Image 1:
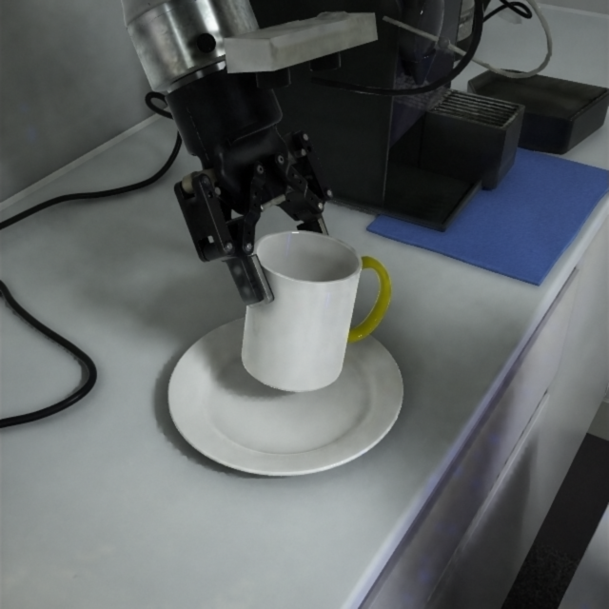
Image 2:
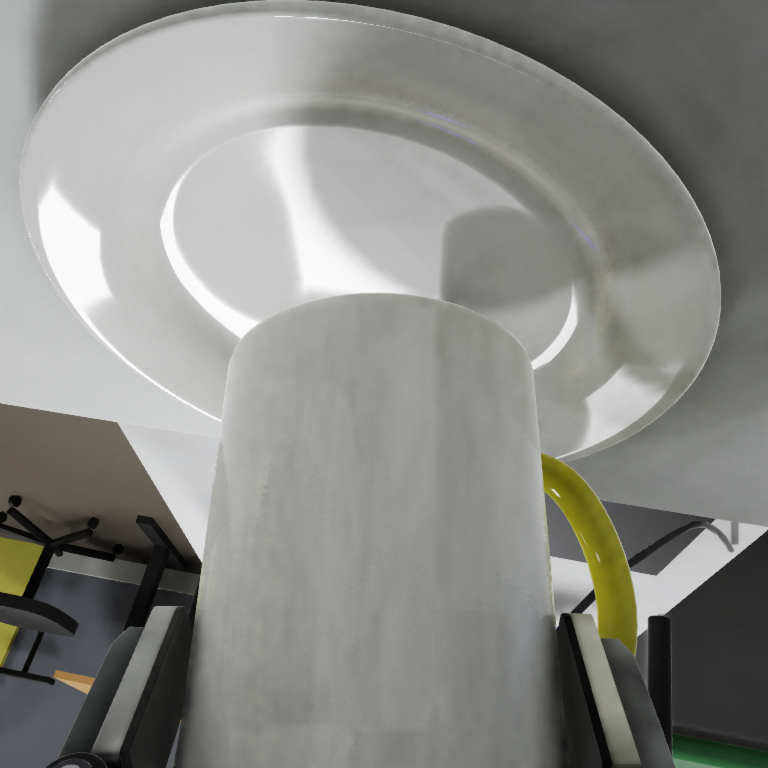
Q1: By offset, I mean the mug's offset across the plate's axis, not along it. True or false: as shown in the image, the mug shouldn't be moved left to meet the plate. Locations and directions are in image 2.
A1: False
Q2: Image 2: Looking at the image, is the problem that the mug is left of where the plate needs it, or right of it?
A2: It's right of it.
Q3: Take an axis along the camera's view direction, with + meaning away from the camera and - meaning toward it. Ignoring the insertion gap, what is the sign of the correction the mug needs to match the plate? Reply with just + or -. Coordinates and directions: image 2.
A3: +
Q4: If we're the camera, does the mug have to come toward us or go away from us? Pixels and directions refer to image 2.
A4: away from us
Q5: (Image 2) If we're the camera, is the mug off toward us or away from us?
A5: toward us
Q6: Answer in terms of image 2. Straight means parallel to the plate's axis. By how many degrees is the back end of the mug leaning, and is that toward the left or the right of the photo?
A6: 10°, toward the right.
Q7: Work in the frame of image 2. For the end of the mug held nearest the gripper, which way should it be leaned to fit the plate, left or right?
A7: left
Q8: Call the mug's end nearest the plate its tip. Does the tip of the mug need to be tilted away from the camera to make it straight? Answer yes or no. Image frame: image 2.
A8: yes
